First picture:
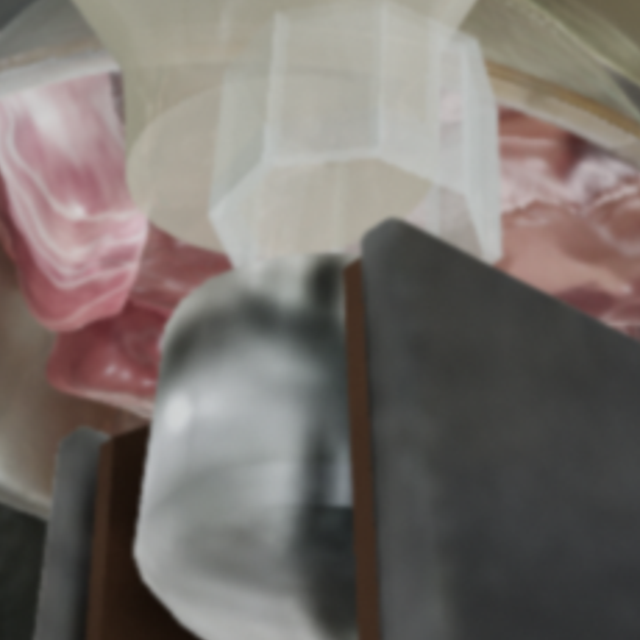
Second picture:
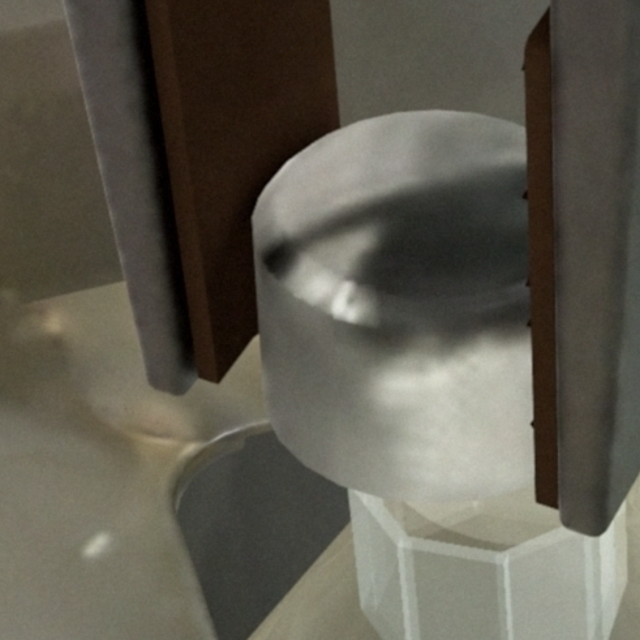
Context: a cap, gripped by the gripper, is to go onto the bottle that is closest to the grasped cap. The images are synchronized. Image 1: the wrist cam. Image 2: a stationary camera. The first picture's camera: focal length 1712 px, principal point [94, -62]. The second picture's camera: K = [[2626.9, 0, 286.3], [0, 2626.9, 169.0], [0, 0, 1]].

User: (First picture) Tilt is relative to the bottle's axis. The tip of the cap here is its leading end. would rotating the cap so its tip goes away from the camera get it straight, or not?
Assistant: no

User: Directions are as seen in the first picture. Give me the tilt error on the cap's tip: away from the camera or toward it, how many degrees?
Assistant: Away from the camera, 2°

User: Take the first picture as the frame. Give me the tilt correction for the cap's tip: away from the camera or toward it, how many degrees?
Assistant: Toward the camera, 2°

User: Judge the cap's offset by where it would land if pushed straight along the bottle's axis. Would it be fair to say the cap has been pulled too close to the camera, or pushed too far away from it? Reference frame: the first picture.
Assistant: pushed
